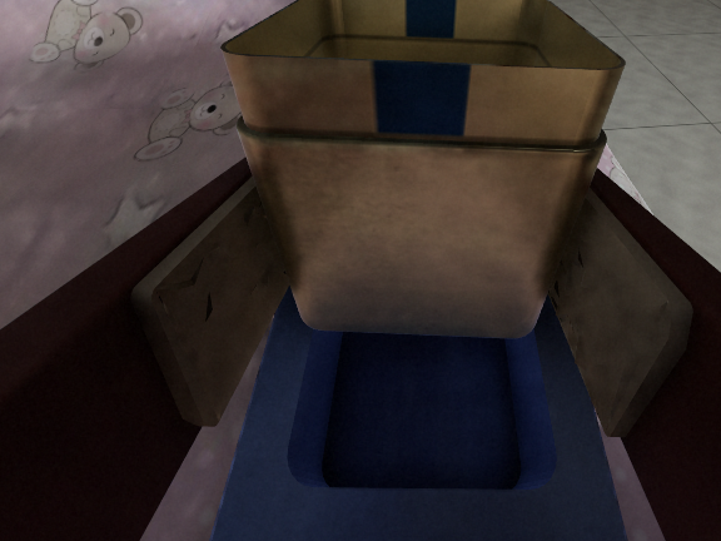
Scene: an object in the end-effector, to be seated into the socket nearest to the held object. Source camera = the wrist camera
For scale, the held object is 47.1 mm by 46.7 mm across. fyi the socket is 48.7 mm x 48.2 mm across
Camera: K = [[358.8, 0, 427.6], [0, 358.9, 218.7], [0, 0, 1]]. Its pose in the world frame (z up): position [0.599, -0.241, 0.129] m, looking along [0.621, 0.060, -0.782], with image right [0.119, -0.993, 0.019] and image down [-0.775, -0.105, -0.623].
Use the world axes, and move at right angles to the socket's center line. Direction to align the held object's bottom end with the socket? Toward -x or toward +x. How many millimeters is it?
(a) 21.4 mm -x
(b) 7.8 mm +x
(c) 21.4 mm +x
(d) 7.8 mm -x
a
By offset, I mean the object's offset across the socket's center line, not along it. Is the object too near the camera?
No
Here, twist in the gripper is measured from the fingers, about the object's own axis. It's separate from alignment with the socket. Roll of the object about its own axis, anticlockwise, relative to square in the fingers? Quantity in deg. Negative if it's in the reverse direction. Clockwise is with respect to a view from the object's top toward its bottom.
-1
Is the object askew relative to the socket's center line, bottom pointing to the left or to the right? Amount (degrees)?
1 degree left
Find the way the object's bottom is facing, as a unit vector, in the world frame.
[-0.19, -0.01, -0.98]
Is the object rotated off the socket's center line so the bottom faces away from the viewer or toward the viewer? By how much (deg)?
11 degrees toward
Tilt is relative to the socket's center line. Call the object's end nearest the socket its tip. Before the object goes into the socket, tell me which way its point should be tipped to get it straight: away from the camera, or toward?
Away
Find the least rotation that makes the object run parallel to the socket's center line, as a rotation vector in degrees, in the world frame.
[1, -11, 0]
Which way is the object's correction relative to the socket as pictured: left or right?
Right
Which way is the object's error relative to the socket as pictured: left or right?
Left
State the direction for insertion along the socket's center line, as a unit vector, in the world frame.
[0.00, 0.00, -1.00]
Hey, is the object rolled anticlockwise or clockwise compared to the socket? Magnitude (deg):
2 degrees clockwise
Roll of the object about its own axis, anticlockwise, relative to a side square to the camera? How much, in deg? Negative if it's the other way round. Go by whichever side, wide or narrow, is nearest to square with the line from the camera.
-1
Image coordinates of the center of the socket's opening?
x=424, y=347
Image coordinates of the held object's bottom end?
x=421, y=248
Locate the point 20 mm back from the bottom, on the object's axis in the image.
x=423, y=178
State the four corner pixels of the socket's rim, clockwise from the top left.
x=329, y=250, x=520, y=253, x=563, y=489, x=279, y=487
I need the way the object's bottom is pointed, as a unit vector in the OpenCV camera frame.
[-0.03, 0.76, 0.65]
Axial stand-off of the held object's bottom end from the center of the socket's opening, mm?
5.4 mm
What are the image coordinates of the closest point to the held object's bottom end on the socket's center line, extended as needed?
x=424, y=337
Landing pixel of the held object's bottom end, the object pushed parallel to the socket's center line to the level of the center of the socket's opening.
x=421, y=260
